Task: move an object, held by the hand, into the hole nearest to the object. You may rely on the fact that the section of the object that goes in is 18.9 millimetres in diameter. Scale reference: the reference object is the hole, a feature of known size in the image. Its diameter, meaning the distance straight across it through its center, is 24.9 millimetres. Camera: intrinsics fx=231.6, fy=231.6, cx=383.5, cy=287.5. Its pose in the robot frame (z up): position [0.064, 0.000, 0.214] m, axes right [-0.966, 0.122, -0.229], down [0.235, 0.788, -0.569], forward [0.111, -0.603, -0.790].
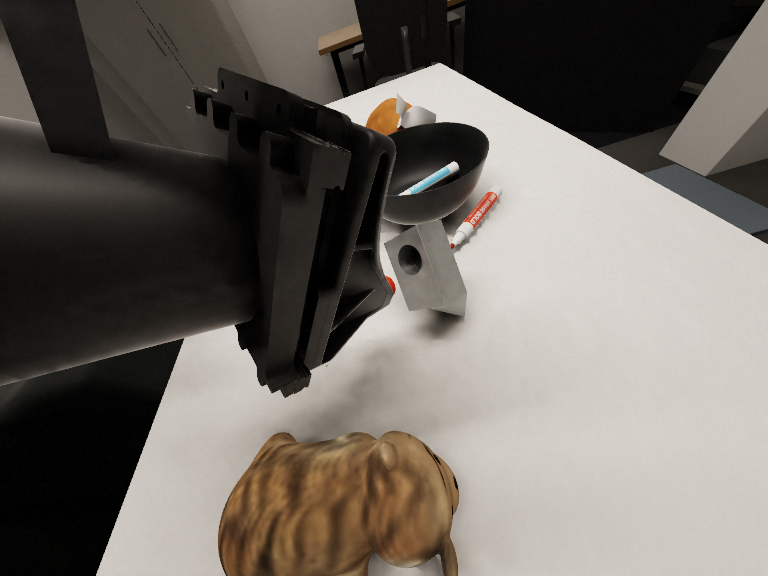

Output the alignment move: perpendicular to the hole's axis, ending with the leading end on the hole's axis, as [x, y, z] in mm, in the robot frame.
[-5.4, -5.9, 14.4]
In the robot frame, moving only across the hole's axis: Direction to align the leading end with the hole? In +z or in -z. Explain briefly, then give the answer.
Move down in the image ≈ -13.0 mm, along [-0.12, 0.76, -0.64]
Move away from the camera ≈ -10.1 mm, along [0.70, -0.39, -0.60]
z: -13.0 × -0.64 + -10.1 × -0.6 = 14.4 mm
Answer: +z
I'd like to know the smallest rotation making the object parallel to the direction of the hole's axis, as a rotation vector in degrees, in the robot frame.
[0, 0, 0]
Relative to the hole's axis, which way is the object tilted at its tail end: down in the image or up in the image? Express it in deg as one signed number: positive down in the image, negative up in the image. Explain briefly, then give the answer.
Leading end at (388, 286)
10 mm back along its center line: (378, 290)
If it were straight, that would be at (378, 290)
The difference has a component of 0.0 px down in the image
At about 1.32 px/mm, that's 0.0 / 1.32 = 0.0 mm
Its tail end leans asin(0.0 / 10) = 0° that way
Answer: 0
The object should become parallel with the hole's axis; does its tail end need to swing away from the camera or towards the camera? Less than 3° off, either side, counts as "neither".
neither
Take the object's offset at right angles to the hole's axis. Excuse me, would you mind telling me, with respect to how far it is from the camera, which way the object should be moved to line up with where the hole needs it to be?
Nearer the camera
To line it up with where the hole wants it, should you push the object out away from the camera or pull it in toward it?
Pull in
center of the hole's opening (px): (409, 260)
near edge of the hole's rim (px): (420, 255)
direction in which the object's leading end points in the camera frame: [0.73, -0.31, 0.61]
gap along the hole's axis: 21.9 mm
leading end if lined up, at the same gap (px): (390, 267)
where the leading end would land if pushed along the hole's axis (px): (406, 278)
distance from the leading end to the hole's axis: 16.5 mm
